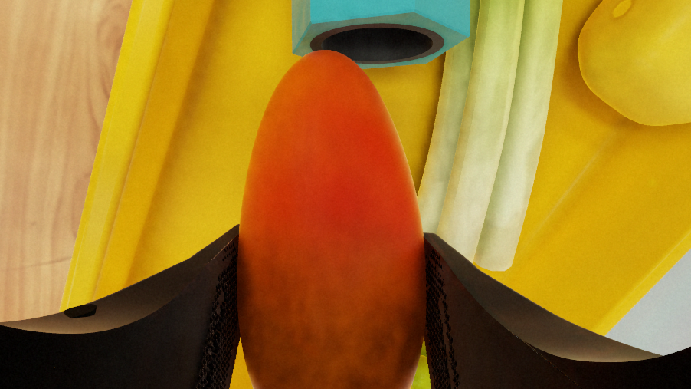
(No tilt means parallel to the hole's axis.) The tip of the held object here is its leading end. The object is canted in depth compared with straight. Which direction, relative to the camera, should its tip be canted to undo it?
Toward the camera
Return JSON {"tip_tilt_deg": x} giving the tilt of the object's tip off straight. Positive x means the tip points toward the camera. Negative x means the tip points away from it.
{"tip_tilt_deg": -11}
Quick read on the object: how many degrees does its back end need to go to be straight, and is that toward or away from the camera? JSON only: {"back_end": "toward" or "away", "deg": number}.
{"back_end": "away", "deg": 11}
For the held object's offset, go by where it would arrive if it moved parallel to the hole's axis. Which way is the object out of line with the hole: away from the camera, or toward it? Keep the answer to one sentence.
It is out of line toward the camera.
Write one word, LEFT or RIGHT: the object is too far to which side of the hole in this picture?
LEFT
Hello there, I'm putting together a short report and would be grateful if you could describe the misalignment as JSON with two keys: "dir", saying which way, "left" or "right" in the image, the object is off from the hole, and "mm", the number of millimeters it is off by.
{"dir": "left", "mm": 16.6}
